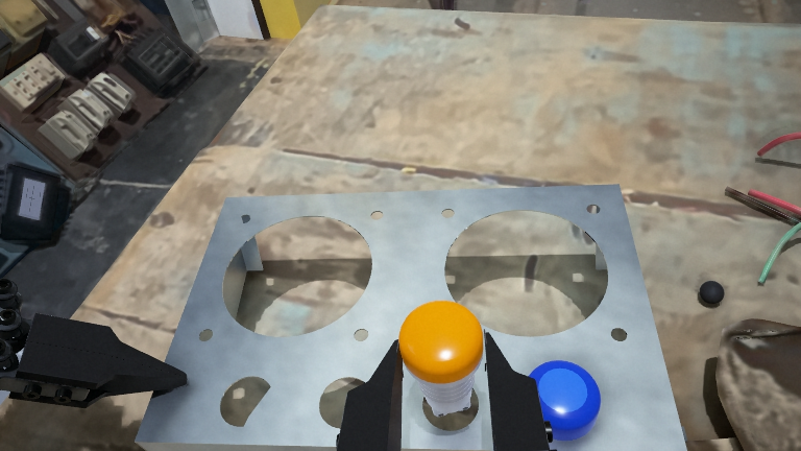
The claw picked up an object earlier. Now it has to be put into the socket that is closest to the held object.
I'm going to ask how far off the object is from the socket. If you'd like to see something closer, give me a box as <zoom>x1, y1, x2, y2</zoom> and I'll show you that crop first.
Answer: <zoom>380, 311, 520, 451</zoom>
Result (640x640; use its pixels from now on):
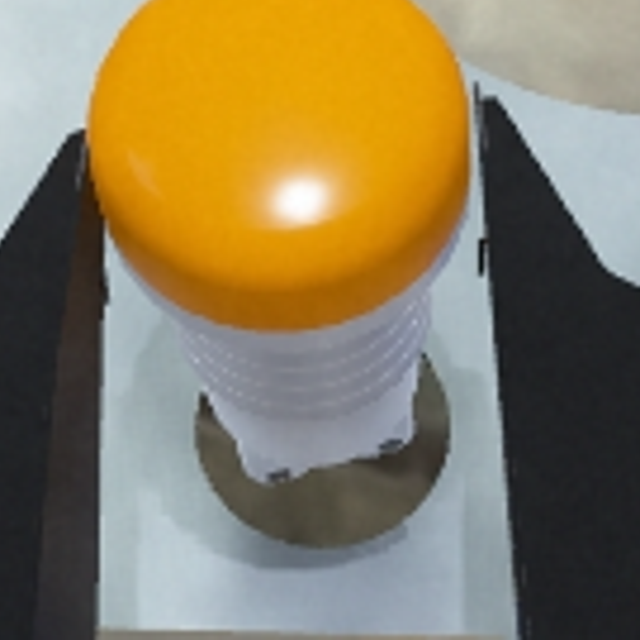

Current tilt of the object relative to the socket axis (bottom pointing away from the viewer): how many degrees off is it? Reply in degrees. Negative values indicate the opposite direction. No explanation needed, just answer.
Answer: 0

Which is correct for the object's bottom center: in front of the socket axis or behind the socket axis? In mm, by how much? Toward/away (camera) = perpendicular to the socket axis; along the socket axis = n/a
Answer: In front, 0.2 mm

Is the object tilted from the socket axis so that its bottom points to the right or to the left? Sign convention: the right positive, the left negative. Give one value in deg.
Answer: 0

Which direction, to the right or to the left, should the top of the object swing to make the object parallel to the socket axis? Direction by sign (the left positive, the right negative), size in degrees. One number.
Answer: 0

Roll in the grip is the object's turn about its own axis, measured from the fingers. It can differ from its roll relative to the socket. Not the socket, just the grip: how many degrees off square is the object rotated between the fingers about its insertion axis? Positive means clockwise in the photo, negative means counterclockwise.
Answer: -13°

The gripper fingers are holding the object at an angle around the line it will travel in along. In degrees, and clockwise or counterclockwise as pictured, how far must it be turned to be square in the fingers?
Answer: 13 degrees, clockwise

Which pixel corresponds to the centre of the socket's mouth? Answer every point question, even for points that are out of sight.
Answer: (321,423)

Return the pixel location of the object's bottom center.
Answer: (316,411)

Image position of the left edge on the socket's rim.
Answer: (193,436)

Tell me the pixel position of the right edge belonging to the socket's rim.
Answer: (450,409)

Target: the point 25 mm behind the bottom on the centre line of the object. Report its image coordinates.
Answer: (296,264)

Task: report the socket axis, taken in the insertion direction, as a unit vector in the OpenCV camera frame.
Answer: [0.12, 0.67, 0.73]

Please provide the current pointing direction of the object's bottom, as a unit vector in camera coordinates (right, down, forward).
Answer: [0.12, 0.66, 0.74]

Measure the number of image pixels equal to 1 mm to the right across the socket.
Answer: 11.9

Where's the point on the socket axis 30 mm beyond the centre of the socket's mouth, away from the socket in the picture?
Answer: (300,243)

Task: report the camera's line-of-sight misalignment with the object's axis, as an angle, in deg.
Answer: 26°

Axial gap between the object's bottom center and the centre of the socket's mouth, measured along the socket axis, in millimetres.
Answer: 2.6 mm

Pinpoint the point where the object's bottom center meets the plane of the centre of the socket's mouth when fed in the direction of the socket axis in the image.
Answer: (318,425)

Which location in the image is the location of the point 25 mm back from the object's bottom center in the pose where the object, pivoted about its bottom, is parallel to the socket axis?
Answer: (298,261)
